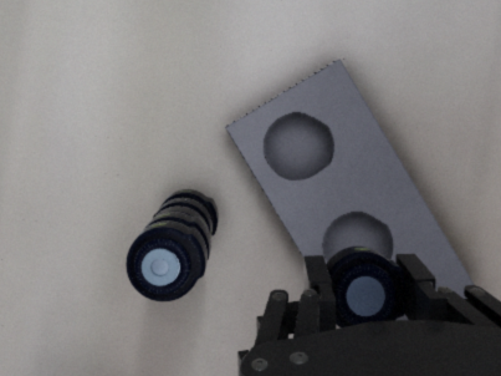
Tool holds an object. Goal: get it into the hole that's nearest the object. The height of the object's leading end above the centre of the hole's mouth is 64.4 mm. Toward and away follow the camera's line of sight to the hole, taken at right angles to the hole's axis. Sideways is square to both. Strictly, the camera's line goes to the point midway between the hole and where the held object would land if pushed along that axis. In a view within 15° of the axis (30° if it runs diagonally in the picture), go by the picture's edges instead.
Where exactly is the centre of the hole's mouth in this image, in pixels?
(358, 245)
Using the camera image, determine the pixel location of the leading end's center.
(360, 284)
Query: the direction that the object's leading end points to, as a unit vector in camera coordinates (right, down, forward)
[-0.02, 0.07, 1.00]
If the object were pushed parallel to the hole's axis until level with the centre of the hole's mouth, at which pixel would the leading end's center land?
(334, 232)
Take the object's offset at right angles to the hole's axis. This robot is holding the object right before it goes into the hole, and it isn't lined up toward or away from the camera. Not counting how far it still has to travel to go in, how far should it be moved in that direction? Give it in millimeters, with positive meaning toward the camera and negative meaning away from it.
-12 mm
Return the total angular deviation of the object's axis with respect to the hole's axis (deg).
5°
